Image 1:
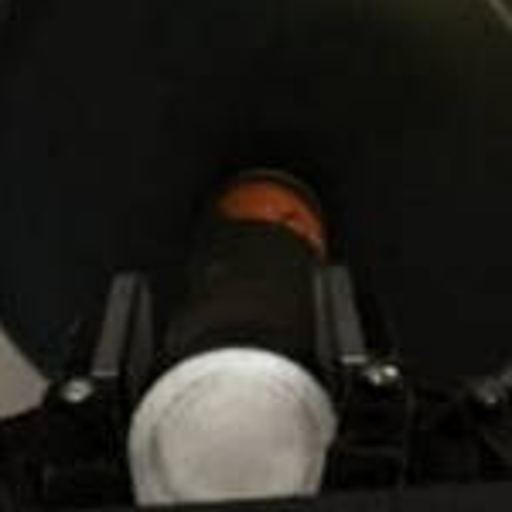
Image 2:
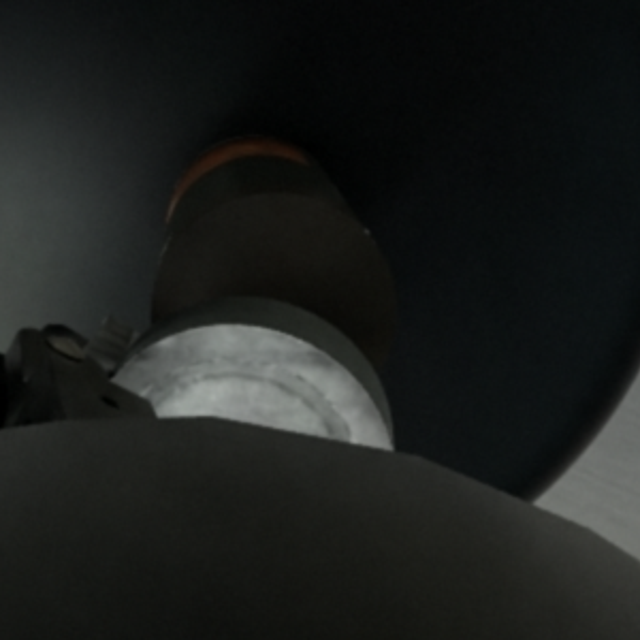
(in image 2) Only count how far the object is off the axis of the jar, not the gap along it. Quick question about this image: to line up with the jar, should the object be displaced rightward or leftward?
It should be displaced rightward.
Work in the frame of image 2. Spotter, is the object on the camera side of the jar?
No
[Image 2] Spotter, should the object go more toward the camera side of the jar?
Yes
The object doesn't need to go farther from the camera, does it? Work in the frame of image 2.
No, it doesn't.
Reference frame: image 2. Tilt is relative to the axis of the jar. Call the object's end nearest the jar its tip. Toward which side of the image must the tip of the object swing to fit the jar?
Left
